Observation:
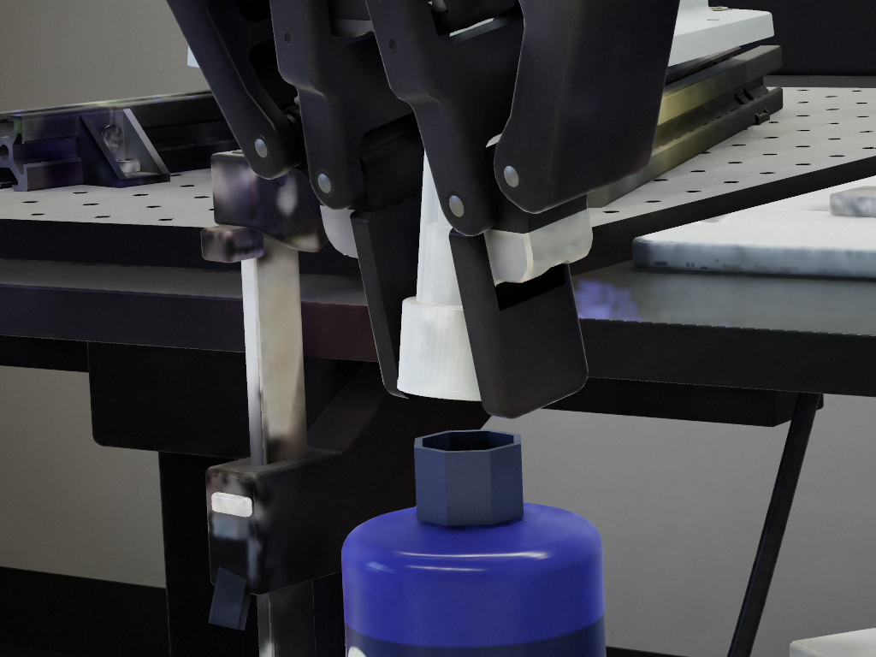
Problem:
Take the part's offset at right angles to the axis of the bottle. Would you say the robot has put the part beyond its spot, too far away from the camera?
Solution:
No
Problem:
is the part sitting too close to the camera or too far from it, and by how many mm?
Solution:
too close to the camera, 6 mm
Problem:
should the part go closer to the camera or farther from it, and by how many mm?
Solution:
farther from the camera, 6 mm
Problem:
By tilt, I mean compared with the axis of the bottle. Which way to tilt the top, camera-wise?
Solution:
Toward the camera.
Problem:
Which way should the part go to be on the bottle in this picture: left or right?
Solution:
left
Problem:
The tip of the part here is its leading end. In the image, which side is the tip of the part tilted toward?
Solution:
Left
